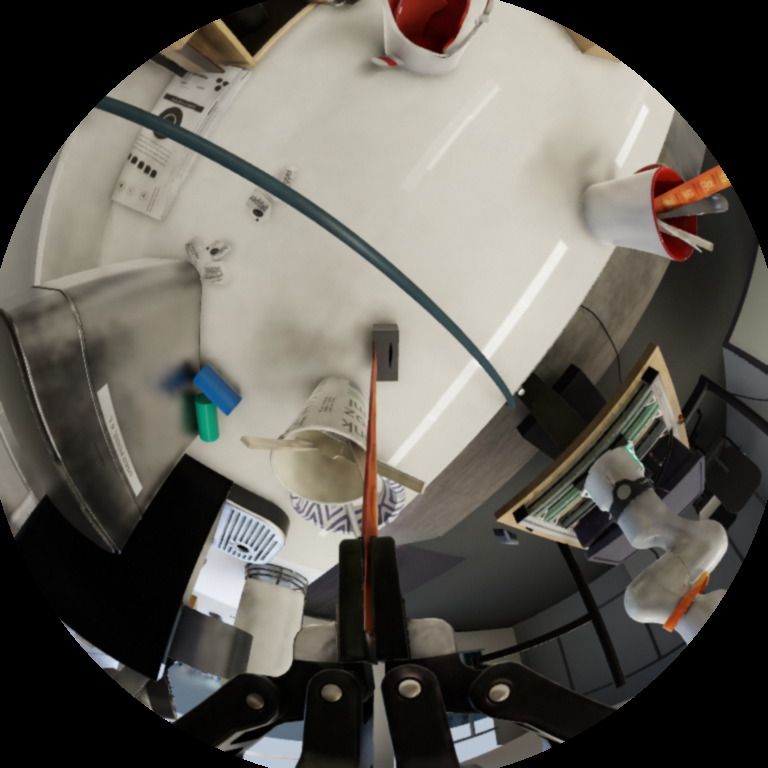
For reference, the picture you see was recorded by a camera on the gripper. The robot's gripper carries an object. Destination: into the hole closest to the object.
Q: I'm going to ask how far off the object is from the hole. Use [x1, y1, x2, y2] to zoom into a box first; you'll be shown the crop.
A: [320, 320, 420, 420]
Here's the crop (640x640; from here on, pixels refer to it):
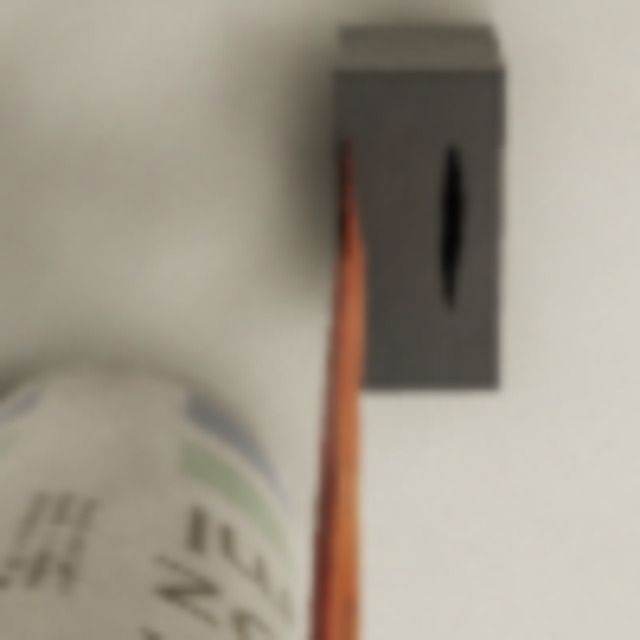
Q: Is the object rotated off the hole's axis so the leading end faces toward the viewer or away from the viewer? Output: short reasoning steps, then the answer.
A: If it were straight, the object would be seen about 21° from end-on
It's seen about 19° from end-on
Its tail end leans 21 - 19 = 2° toward the viewer, so its leading end points away from the viewer
=> away
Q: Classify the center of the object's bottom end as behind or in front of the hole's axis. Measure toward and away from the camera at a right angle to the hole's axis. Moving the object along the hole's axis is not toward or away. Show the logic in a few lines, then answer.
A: Leading end at (350, 221), hole at (453, 231)
Gap along the axis ≈ 1.7 mm
Pushed straight in, it lands at (350, 217)
Its miss has a component of 19.5 px toward the viewer
Scale that way ≈ 6.34 px/mm
Offset = 19.5 / 6.34 = 3.1 mm
=> in front
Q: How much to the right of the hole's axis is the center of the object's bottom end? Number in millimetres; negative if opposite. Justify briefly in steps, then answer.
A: Leading end at (350, 221), hole at (453, 231)
Gap along the axis ≈ 1.7 mm
Pushed straight in, it lands at (350, 217)
Its miss has a component of 101.9 px to the left
Scale that way ≈ 6.79 px/mm
Offset = 101.9 / 6.79 = 15.0 mm
=> -15.0
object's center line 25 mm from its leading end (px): (348, 282)
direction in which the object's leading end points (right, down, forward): [-0.02, -0.42, 0.91]
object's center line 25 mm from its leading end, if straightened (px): (348, 287)
